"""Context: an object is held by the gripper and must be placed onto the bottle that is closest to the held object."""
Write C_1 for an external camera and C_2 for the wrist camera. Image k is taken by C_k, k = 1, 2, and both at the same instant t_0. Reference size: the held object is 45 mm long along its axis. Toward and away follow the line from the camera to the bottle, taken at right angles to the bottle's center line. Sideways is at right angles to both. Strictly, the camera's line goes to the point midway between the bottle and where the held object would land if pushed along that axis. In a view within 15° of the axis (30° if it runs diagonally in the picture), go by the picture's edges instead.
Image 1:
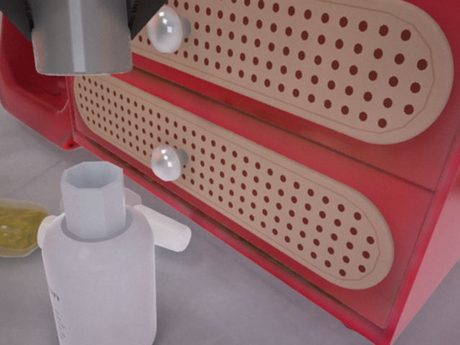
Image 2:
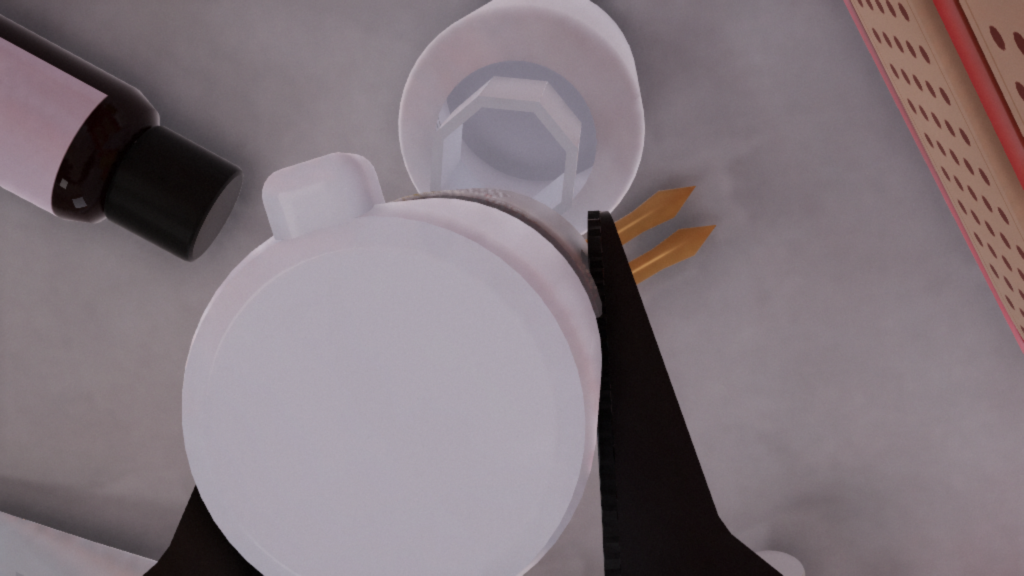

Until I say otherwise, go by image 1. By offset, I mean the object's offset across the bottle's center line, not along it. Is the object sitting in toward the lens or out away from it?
in

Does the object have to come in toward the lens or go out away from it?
out

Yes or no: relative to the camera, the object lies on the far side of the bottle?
No

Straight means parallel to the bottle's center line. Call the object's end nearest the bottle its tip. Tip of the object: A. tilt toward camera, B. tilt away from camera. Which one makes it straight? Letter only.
B

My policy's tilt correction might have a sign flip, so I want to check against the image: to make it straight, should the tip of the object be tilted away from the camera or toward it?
The tip should be tilted away from the camera.

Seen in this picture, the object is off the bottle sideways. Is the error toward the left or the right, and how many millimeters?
Toward the right, 1.3 mm

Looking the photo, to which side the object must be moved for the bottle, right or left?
Left

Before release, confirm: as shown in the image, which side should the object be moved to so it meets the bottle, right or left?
Left
